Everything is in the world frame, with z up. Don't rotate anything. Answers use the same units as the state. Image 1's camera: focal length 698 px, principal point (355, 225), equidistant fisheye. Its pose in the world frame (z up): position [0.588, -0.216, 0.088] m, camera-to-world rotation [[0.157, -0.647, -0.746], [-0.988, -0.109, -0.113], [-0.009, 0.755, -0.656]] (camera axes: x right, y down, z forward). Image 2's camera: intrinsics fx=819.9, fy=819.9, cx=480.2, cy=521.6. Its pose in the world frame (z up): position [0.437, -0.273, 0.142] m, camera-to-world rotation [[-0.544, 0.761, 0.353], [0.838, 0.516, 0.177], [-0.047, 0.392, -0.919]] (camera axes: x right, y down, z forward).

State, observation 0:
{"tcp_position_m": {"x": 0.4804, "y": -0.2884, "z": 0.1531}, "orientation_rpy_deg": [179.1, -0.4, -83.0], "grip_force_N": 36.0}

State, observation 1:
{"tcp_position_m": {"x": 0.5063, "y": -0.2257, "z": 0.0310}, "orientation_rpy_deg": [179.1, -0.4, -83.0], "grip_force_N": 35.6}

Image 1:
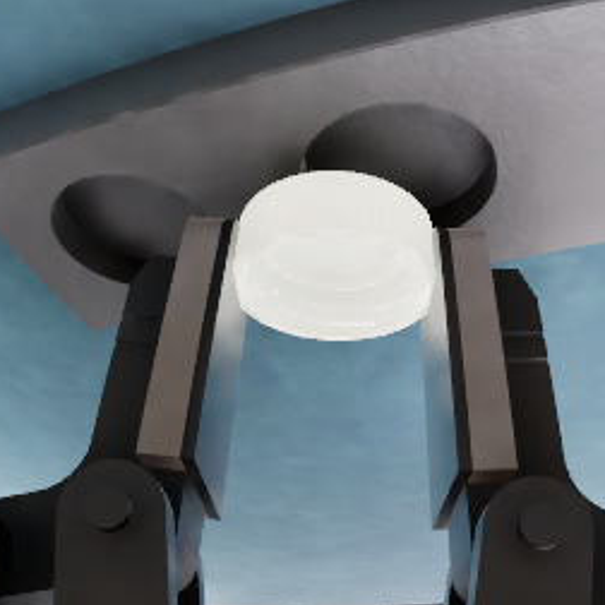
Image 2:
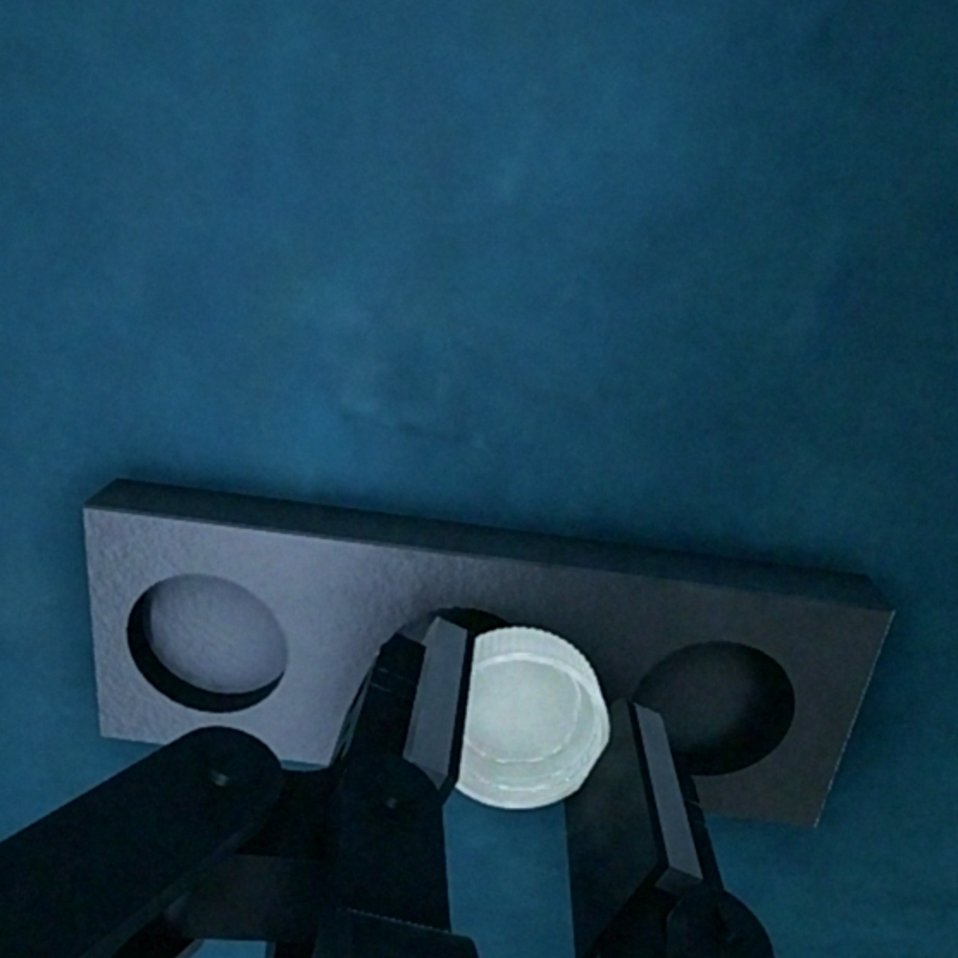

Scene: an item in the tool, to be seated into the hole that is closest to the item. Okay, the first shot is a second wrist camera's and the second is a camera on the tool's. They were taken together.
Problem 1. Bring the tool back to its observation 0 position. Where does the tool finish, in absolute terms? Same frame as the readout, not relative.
{"x": 0.4804, "y": -0.2884, "z": 0.1531}

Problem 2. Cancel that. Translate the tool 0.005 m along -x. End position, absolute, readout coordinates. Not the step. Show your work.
Now at {"x": 0.5063, "y": -0.2257, "z": 0.0310}
Move by {"x": -0.0050, "y": 0.0000, "z": 0.0000}
x: 0.5063 - 0.0050 = 0.5013
y: -0.2257 + 0.0000 = -0.2257
z: 0.0310 + 0.0000 = 0.0310
Answer: {"x": 0.5013, "y": -0.2257, "z": 0.0310}

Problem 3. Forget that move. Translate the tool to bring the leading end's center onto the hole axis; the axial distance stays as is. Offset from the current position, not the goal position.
{"x": 0.0061, "y": -0.0086, "z": 0.0000}
